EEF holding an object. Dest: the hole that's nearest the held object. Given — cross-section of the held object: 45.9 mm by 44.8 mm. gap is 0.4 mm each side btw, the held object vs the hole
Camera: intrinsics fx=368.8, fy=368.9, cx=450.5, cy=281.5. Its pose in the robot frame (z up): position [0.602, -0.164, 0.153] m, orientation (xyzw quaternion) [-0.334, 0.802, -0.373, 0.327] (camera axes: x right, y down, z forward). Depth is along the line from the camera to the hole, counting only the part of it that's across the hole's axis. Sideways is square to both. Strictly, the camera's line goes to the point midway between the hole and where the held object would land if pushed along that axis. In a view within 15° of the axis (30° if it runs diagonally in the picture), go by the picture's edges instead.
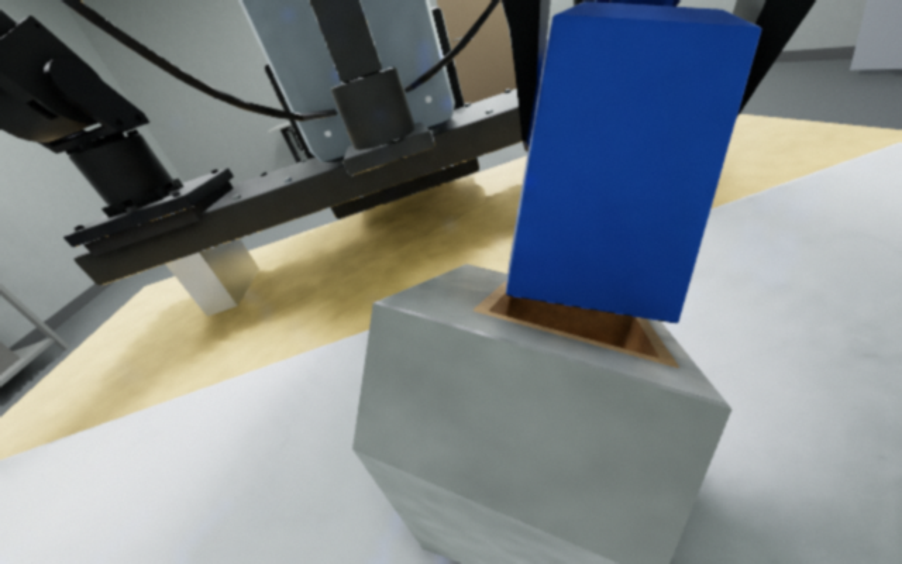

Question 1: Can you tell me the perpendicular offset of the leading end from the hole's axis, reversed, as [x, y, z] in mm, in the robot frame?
[0.1, 0.0, 0.0]
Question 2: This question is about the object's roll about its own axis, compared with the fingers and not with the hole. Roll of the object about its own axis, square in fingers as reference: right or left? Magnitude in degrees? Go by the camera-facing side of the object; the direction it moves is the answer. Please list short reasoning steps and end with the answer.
Across its leading end, its midline runs from [506, 279] to [649, 302]
Square in the fingers, that would run from [507, 278] to [652, 305]
So it's rolled about 9° right
Final answer: 9° right
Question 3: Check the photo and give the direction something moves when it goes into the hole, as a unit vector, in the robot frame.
[0.00, 0.53, -0.85]
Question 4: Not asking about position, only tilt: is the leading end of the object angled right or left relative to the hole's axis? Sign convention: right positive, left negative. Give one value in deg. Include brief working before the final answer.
Leading end at [576, 291]
50 mm back along its center line: [610, 130]
If it were straight, that would be at [620, 131]
The difference has a component of 9.4 px left
At about 3.57 px/mm, that's 9.4 / 3.57 = 2.6 mm
Its rear end leans asin(2.6 / 50) = 3° that way, so its leading end points right
Final answer: 3
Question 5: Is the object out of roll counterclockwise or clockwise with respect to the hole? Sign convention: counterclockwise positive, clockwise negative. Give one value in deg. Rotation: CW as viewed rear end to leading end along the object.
9
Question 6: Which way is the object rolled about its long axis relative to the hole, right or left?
right
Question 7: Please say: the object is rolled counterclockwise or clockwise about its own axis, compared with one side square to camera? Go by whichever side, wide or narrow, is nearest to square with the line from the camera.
counterclockwise
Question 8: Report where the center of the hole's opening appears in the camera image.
[570, 313]
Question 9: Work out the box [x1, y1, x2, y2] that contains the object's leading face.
[505, 268, 680, 324]
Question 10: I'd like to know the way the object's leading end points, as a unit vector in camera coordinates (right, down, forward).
[-0.13, 0.97, 0.22]
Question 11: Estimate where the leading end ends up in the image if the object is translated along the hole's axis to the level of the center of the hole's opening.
[570, 313]
